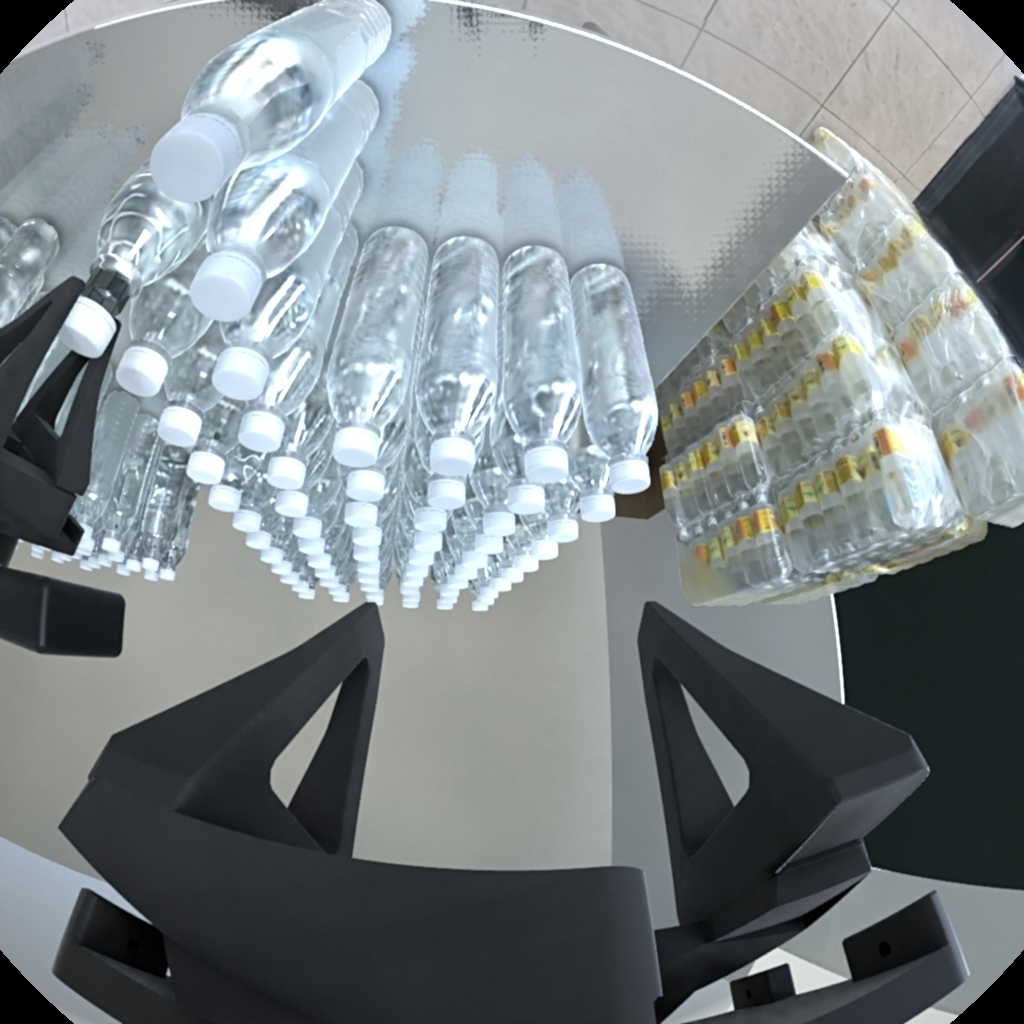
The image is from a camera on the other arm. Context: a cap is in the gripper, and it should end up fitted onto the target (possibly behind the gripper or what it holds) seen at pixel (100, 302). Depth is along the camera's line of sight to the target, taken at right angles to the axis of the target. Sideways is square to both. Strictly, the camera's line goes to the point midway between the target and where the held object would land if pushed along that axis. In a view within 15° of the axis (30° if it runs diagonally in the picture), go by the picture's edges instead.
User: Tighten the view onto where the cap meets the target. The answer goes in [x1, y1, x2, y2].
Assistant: [30, 250, 130, 350]
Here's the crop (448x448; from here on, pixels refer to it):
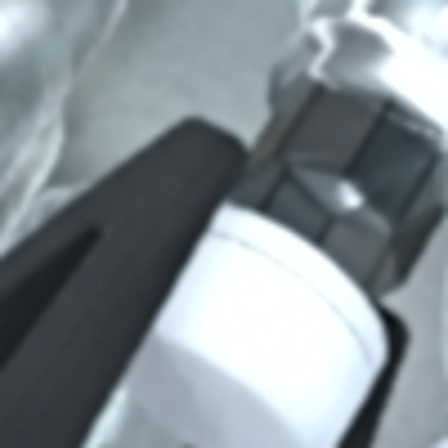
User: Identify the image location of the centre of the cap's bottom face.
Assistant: x=279, y=289
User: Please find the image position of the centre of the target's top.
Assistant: x=315, y=234
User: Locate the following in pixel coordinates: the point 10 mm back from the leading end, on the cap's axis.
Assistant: x=227, y=374
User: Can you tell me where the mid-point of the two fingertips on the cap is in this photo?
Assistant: x=306, y=220
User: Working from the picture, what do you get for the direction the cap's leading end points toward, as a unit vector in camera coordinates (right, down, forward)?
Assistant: [0.19, -0.93, 0.30]
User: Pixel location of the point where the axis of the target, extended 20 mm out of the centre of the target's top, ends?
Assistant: x=227, y=390
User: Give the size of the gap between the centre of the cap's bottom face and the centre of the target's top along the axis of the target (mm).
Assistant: 7 mm
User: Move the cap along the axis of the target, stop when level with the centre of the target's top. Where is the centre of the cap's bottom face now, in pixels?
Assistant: x=308, y=240
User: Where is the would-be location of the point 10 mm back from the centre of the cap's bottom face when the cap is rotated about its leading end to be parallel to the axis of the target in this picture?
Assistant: x=235, y=368
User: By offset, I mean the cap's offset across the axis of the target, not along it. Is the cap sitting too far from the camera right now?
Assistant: Yes
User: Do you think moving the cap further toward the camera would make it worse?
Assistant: No
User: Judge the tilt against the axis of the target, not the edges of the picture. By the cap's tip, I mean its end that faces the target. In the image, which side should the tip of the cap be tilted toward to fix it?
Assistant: Left
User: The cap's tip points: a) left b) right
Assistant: b
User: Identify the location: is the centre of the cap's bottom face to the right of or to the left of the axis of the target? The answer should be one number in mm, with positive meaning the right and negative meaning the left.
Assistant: 0
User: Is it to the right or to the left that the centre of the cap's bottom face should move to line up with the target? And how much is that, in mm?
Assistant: 0 mm
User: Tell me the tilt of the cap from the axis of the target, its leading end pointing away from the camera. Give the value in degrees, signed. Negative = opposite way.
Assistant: -11.9
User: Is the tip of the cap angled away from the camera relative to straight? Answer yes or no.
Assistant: no
